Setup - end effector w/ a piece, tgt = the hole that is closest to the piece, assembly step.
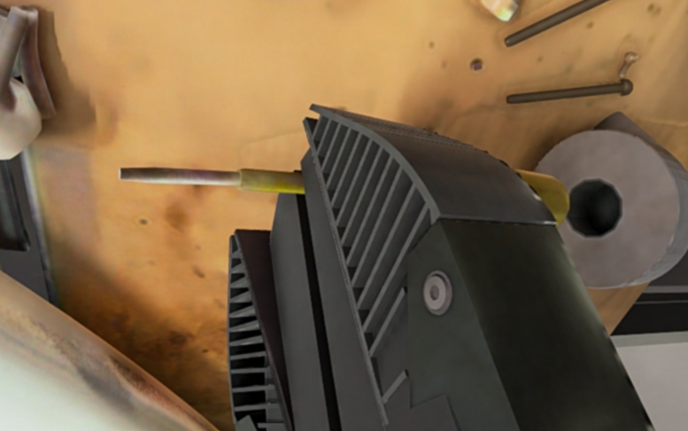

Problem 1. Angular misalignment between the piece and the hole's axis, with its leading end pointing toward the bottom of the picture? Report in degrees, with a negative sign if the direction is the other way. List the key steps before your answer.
Leading end at (547, 203)
50 mm back along its center line: (433, 194)
If it were straight, that would be at (450, 191)
The difference has a component of 4.6 px toward the bottom of the picture
At about 3.82 px/mm, that's 4.6 / 3.82 = 1.2 mm
Its rear end leans asin(1.2 / 50) = 1° that way, so its leading end points toward the top of the picture
Answer: -1
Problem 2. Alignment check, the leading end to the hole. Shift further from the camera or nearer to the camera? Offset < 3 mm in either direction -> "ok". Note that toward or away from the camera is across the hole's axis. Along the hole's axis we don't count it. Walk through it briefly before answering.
Leading end at (547, 203), hole at (592, 208)
Gap along the axis ≈ 41.9 mm
Pushed straight in, it lands at (603, 209)
Its miss has a component of 11.4 px nearer to the camera
Scale that way ≈ 2.56 px/mm
Offset = 11.4 / 2.56 = 4.5 mm
Answer: Further
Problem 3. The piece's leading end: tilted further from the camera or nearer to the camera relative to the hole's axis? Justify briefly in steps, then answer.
Leading end at (547, 203)
50 mm back along its center line: (433, 194)
If it were straight, that would be at (450, 191)
The difference has a component of 17.2 px further from the camera
At about 2.92 px/mm, that's 17.2 / 2.92 = 5.9 mm
Its rear end leans asin(5.9 / 50) = 7° that way, so its leading end points nearer to the camera
Answer: Nearer
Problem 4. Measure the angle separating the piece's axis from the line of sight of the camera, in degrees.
36 degrees
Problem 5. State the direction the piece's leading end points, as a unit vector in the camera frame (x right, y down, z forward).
[0.79, 0.05, 0.61]
